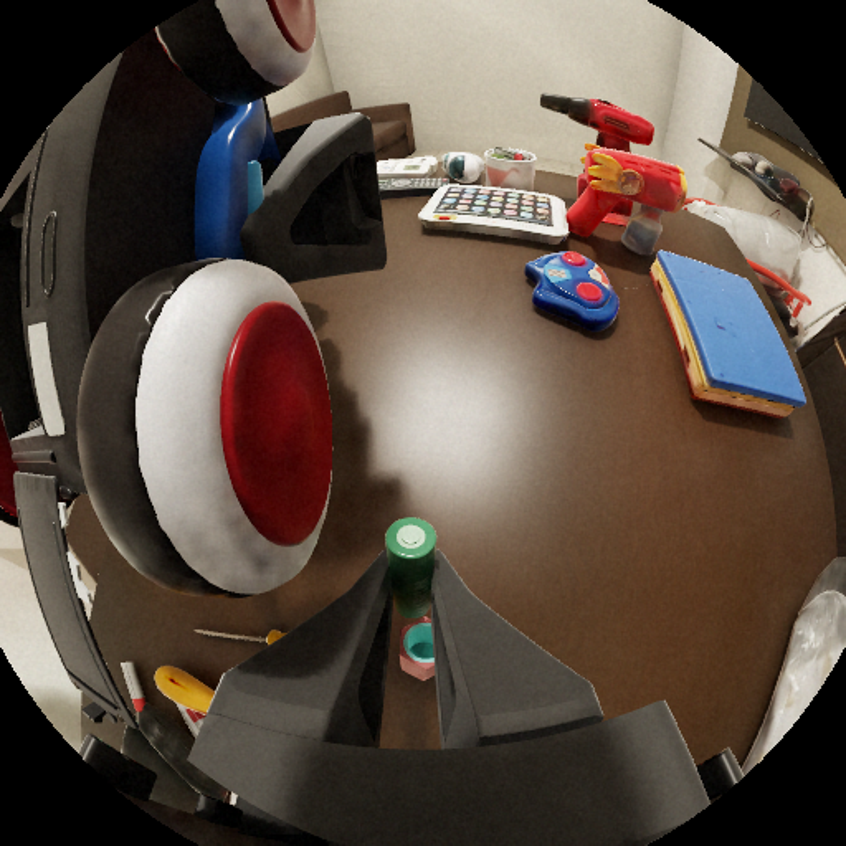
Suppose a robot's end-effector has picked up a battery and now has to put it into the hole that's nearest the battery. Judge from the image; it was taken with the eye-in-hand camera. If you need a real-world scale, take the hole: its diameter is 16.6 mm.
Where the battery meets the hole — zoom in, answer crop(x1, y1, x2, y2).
crop(310, 530, 480, 700)
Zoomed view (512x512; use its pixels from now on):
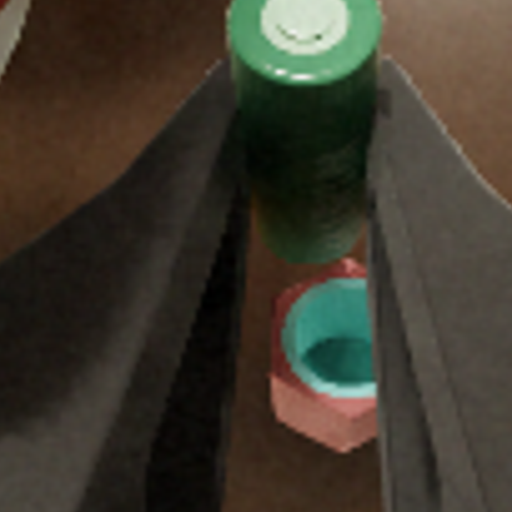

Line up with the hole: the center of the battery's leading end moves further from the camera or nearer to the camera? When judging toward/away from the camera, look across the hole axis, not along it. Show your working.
Leading end at [309, 218], hole at [350, 336]
Gap along the axis ≈ 29.4 mm
Pushed straight in, it lands at [308, 284]
Its miss has a component of 48.8 px further from the camera
Scale that way ≈ 5.89 px/mm
Offset = 48.8 / 5.89 = 8.3 mm
Answer: Nearer

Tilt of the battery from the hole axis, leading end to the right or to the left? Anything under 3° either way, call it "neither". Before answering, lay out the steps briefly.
Leading end at [309, 218]
50 mm back along its center line: [304, 14]
If it were straight, that would be at [313, 13]
The difference has a component of 8.5 px to the left
At about 11.26 px/mm, that's 8.5 / 11.26 = 0.8 mm
Its back end leans asin(0.8 / 50) = 1° that way, so its leading end points to the right
Answer: neither
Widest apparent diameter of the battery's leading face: 109 px
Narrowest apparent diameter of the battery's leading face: 95 px
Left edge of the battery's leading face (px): [254, 213]
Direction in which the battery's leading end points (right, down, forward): [-0.02, 0.80, 0.60]
